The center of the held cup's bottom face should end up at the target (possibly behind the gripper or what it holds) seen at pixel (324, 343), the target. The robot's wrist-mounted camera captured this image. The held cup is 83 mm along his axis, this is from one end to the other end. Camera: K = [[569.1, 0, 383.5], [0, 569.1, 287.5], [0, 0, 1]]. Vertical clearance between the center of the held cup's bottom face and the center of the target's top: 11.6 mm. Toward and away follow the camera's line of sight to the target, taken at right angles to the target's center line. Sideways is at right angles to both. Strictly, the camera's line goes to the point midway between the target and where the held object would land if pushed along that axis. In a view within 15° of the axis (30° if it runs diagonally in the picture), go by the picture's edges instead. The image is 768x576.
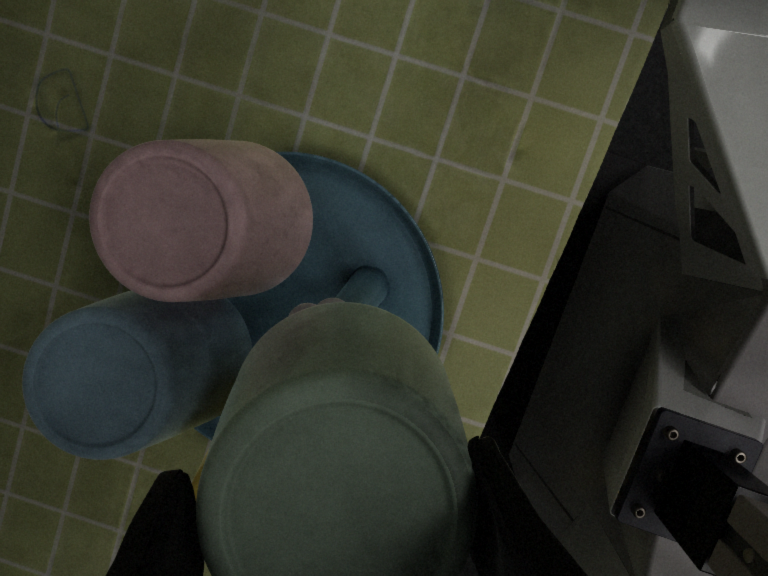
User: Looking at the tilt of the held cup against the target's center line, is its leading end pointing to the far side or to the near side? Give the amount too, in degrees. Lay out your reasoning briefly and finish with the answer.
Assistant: If it were straight, the held cup would be seen about 21° from end-on
It's seen about 14° from end-on
Its back end leans 21 - 14 = 7° to the near side, so its leading end points to the far side
Final answer: far side, 7°

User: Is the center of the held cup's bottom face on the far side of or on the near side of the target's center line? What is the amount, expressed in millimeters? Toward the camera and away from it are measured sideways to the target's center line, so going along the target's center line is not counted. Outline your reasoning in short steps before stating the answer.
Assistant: Leading end at (343,413), target at (324,343)
Gap along the axis ≈ 11.6 mm
Pushed straight on, it lands at (347,402)
Its miss has a component of 41.4 px to the far side
Scale that way ≈ 2.69 px/mm
Offset = 41.4 / 2.69 = 15.4 mm
Final answer: far side, 15.4 mm

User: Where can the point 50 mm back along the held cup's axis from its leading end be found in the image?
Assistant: (340,462)

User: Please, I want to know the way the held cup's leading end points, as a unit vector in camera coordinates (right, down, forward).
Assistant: [-0.06, -0.03, 1.00]

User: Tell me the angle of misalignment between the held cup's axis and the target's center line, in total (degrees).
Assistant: 8°
